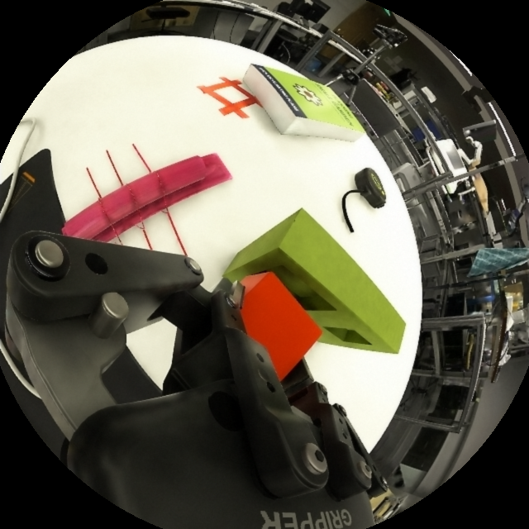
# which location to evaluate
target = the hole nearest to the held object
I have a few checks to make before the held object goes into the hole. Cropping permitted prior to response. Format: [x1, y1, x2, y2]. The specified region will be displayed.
[190, 210, 370, 390]
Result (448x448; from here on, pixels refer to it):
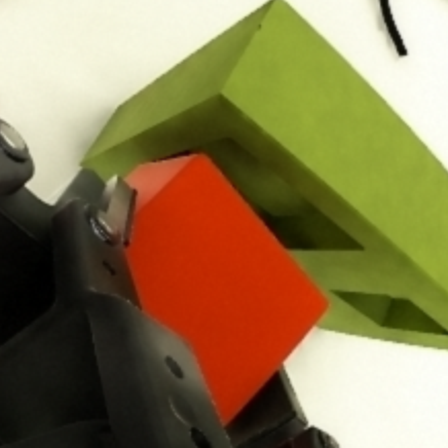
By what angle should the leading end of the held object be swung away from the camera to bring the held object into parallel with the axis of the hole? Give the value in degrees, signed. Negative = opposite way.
1
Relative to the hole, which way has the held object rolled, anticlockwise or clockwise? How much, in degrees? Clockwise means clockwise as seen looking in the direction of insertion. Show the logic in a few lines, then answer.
Across its leading end, its midline runs from (166, 157) to (281, 288)
Matched to the hole, that would run from (167, 156) to (280, 287)
So it's rolled about 2° anticlockwise
So: 2 degrees anticlockwise
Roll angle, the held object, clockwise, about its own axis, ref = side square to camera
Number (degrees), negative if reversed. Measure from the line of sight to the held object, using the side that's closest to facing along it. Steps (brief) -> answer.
Across its leading end, its midline runs from (166, 157) to (281, 288)
Square to the camera, that would run from (160, 163) to (295, 289)
So it's rolled about 21° clockwise
So: 21
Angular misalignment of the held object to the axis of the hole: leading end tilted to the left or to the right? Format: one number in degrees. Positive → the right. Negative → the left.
15
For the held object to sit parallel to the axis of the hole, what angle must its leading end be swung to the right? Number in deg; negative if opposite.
-15
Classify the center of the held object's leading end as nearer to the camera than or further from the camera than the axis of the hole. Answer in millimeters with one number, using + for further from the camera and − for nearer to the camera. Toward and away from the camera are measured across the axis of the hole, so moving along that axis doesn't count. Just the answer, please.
-5.8
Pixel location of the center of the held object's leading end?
(227, 227)
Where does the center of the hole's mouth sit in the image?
(247, 205)
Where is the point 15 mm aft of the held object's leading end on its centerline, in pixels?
(188, 267)
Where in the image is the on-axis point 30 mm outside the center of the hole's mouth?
(197, 299)
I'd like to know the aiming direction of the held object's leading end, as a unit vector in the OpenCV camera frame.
[0.69, -0.65, 0.33]
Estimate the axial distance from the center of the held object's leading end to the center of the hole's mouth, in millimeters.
10.0
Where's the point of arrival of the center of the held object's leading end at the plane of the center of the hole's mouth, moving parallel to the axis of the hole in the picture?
(244, 195)
